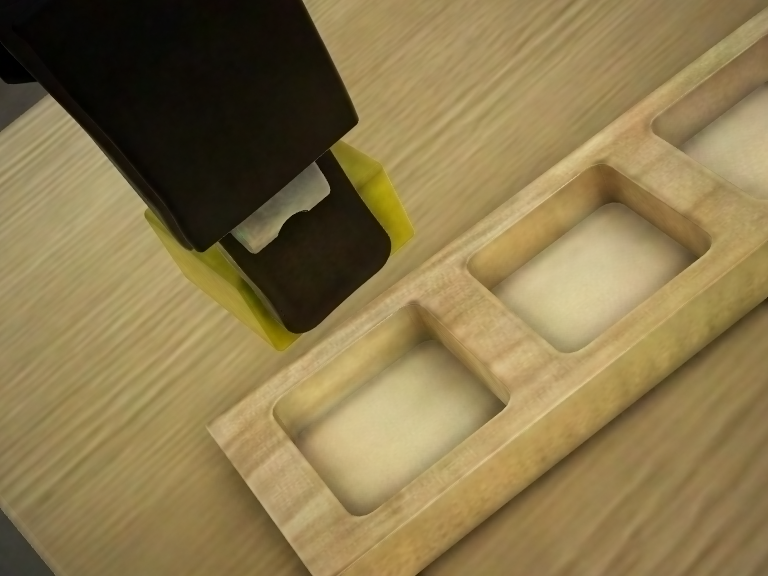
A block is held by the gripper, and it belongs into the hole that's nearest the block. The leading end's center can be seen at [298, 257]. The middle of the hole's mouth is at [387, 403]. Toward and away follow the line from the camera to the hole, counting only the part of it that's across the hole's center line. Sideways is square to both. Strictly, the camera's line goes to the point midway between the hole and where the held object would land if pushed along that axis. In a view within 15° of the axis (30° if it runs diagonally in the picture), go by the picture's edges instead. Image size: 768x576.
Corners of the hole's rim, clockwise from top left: [265, 407], [414, 297], [520, 399], [356, 523]
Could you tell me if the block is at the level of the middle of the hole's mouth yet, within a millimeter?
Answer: No
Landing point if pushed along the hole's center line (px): [400, 427]
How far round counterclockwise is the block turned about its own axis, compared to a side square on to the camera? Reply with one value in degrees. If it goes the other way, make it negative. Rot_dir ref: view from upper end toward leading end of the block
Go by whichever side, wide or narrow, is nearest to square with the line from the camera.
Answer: 16
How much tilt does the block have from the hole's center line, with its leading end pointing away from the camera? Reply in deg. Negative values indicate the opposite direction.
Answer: 1
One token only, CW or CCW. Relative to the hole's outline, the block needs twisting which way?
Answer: CW
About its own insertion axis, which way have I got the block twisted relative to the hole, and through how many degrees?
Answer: Counterclockwise, through 8 degrees.
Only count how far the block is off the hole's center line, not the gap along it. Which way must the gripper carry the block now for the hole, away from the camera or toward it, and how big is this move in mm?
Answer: Away from the camera, 7 mm.
